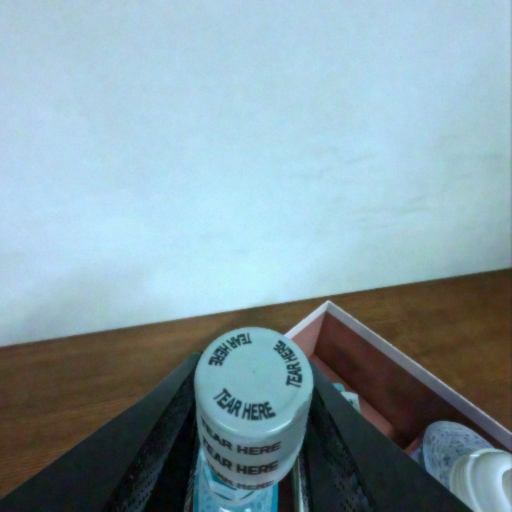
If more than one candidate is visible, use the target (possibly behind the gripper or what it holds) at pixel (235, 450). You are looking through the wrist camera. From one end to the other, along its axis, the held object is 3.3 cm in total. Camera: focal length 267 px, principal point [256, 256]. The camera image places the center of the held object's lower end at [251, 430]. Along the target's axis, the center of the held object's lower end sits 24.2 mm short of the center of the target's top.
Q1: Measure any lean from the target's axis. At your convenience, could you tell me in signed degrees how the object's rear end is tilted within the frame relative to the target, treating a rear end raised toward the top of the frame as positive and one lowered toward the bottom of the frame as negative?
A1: +7°
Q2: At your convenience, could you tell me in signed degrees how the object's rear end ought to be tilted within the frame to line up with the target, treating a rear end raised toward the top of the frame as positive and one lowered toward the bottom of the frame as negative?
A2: -7°
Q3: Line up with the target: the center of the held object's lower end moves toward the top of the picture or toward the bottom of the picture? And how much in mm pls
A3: 0 mm
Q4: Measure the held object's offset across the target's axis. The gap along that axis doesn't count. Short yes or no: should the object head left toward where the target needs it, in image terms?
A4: Yes
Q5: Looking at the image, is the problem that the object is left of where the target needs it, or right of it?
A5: It's right of it.
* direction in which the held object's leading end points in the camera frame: [-0.04, 0.84, 0.55]
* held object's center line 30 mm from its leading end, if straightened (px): [252, 390]
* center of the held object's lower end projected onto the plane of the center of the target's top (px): [250, 451]
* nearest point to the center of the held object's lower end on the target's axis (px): [232, 429]
